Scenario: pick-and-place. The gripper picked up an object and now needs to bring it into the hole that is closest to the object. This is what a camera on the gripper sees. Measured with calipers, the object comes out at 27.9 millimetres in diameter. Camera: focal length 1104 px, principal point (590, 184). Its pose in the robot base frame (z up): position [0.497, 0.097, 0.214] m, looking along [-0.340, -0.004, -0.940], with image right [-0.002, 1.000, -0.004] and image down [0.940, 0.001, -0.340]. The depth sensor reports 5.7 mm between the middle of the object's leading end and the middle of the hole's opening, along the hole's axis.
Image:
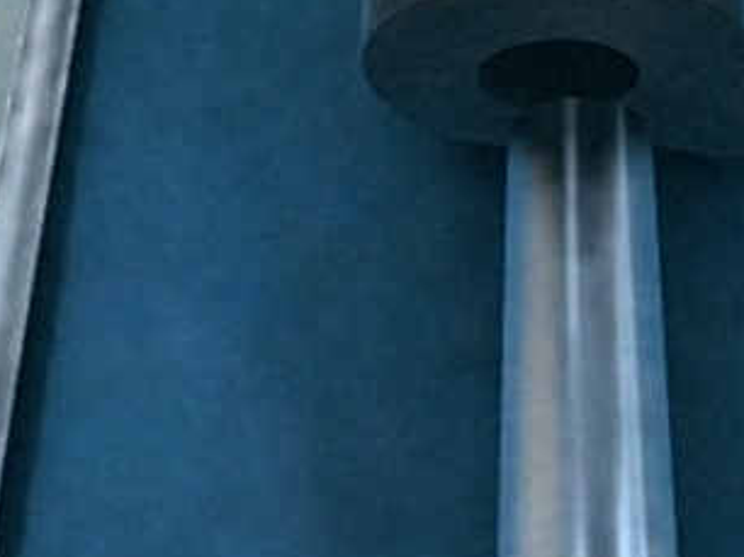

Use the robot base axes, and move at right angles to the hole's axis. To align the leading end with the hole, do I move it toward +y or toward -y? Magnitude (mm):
3.5 mm -y
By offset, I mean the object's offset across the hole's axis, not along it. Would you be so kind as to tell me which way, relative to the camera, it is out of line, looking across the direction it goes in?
Away from the camera
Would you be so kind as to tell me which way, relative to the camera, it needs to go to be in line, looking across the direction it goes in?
Toward the camera
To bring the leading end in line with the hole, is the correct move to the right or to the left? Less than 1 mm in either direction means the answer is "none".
Left
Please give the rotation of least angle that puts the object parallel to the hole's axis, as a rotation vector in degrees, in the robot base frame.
[0, 13, 1]
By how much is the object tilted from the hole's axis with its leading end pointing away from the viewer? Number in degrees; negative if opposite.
+13
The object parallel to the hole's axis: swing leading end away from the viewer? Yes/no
No
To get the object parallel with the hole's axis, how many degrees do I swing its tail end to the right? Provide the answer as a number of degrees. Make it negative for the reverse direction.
+1
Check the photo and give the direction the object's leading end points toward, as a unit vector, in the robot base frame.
[-0.97, -0.02, -0.22]
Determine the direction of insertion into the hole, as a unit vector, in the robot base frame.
[-1.00, -0.03, 0.00]
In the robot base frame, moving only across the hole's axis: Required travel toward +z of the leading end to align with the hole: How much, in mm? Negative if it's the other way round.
+16.1
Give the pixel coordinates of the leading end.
(579, 139)
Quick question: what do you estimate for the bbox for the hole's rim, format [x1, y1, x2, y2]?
[476, 39, 640, 110]
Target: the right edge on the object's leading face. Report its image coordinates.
(651, 137)
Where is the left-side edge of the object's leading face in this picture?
(508, 140)
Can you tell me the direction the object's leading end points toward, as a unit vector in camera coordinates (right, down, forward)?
[-0.02, -0.84, 0.54]
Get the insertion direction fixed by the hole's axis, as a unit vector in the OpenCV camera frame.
[-0.03, -0.94, 0.34]
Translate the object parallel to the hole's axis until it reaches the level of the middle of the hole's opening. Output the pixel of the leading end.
(579, 112)
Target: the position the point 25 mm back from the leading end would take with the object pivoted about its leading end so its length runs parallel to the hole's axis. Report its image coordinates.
(583, 261)
